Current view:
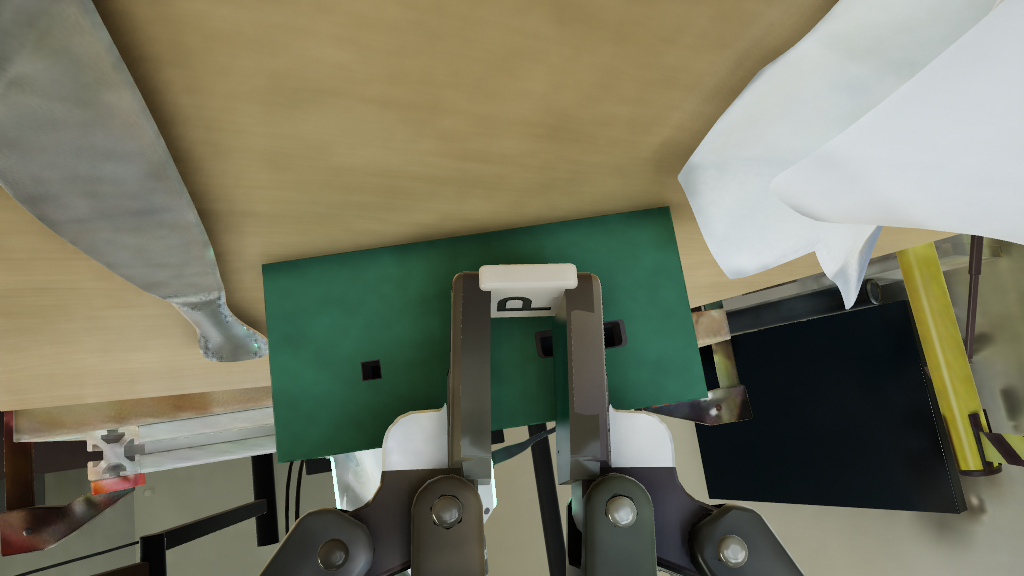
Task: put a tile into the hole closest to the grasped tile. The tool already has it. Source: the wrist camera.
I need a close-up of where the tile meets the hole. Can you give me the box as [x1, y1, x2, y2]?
[360, 220, 670, 530]
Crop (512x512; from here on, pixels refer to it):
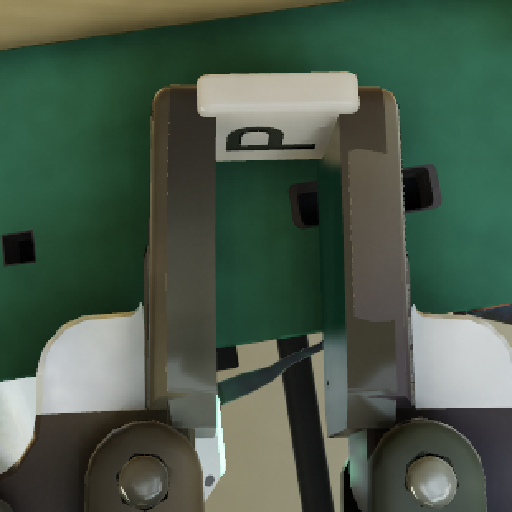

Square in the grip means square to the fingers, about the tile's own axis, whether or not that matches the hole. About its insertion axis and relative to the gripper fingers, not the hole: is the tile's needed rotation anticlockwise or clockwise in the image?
clockwise

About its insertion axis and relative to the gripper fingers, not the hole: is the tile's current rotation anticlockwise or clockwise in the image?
anticlockwise

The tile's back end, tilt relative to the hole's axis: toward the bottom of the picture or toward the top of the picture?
up

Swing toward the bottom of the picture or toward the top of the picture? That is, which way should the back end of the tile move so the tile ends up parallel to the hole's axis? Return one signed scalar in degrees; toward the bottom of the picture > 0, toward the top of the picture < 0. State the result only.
10.1

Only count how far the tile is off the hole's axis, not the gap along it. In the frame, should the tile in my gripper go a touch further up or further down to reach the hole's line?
down

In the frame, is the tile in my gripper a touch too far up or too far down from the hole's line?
up

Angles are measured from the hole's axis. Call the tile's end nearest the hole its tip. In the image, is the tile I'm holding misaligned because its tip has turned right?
No

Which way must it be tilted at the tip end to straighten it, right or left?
right

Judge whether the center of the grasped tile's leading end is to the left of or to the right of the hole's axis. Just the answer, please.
left

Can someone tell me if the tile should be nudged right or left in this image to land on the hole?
It should be nudged right.

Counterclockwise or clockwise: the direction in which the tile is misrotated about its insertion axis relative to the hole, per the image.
clockwise

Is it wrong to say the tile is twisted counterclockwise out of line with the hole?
Yes
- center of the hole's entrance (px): (365, 196)
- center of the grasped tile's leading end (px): (267, 144)
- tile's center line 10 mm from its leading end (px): (273, 117)
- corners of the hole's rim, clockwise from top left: (295, 186), (427, 166), (435, 206), (301, 226)
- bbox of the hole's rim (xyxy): [295, 166, 435, 226]
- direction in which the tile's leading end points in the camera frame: [-0.06, 0.36, 0.93]
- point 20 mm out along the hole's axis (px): (381, 178)
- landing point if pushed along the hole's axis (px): (264, 167)
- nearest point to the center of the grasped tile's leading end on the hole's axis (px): (382, 177)
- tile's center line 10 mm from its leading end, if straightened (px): (268, 131)
